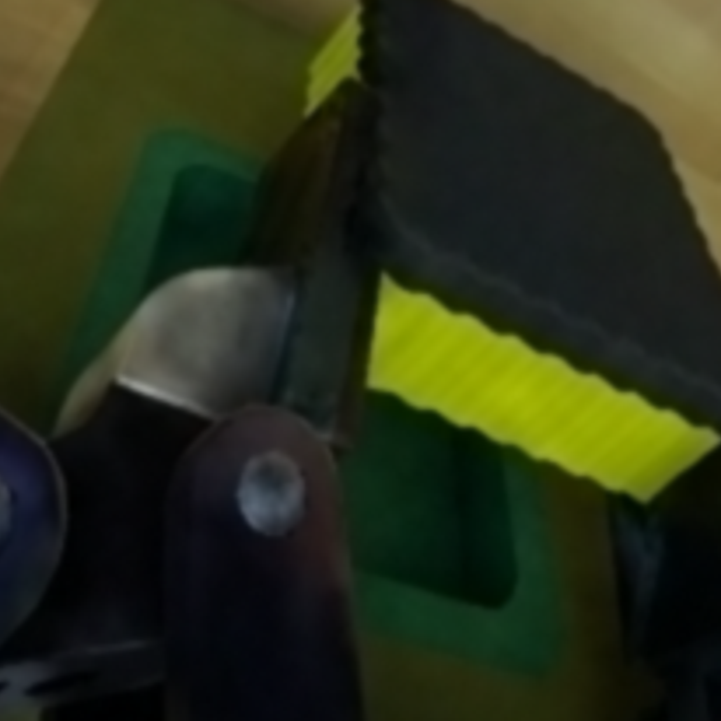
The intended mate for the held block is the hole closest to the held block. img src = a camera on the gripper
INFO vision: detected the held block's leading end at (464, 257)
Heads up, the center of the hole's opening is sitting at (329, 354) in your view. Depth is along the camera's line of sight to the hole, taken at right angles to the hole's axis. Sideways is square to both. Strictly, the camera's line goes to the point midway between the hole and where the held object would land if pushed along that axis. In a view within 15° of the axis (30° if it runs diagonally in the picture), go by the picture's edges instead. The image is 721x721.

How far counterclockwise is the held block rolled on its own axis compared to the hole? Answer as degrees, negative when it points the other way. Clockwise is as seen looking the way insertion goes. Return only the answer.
1.1
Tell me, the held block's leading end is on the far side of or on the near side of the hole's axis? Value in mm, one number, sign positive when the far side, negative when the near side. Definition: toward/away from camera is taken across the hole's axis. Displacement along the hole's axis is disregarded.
4
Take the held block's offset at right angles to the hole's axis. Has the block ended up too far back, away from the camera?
Yes
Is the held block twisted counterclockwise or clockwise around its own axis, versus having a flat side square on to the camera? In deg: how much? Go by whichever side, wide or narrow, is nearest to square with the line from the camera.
Counterclockwise, 34.8 degrees
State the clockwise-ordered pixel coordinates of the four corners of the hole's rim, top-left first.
(181, 153), (477, 276), (524, 620), (83, 485)
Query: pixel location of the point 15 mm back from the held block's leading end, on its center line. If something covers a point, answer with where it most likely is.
(536, 180)
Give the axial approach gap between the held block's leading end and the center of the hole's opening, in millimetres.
22 mm
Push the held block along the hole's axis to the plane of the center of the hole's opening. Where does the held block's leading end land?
(378, 368)
